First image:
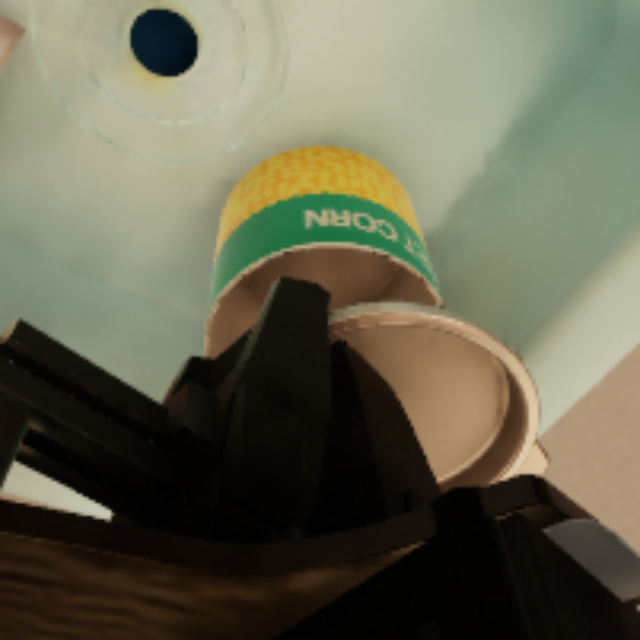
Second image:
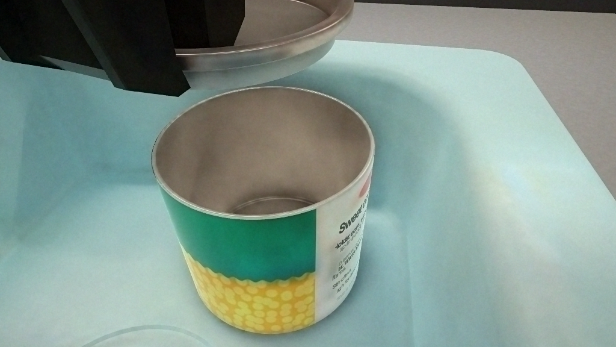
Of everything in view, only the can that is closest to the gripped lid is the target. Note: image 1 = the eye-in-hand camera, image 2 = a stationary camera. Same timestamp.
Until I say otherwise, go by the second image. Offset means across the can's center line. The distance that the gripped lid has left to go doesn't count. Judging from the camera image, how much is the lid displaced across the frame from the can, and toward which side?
7 mm toward the left

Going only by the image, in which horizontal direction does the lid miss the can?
Leftward

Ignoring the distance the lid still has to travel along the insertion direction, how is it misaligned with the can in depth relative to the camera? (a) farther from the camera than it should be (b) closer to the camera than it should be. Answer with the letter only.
a

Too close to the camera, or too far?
Too far.
